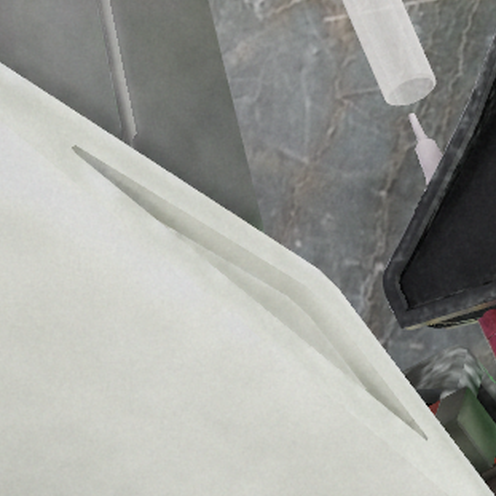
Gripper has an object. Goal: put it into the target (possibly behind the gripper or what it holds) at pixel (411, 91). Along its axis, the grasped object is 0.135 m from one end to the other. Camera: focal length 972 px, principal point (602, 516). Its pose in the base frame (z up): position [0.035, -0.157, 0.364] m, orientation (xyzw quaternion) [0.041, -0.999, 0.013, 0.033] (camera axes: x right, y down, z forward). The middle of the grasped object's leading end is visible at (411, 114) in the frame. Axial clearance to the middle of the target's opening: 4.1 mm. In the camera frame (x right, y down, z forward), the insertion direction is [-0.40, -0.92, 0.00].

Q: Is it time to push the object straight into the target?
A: Yes. It's lined up and straight, so slide it straight in.

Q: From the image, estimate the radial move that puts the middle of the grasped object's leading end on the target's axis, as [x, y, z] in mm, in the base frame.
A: [-1.6, -0.9, 1.1]

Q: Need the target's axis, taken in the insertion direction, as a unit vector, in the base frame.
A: [0.47, -0.88, 0.00]

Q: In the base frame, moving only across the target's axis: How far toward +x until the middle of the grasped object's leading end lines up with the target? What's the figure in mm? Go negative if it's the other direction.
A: -1.6

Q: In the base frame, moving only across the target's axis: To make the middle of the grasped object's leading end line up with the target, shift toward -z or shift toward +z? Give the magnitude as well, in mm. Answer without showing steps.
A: +z, 1.1 mm
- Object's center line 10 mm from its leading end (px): (430, 158)
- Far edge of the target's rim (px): (415, 101)
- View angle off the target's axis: 65 degrees
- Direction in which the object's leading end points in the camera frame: [-0.41, -0.91, 0.02]
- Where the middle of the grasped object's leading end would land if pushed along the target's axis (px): (403, 96)
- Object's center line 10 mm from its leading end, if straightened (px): (430, 158)
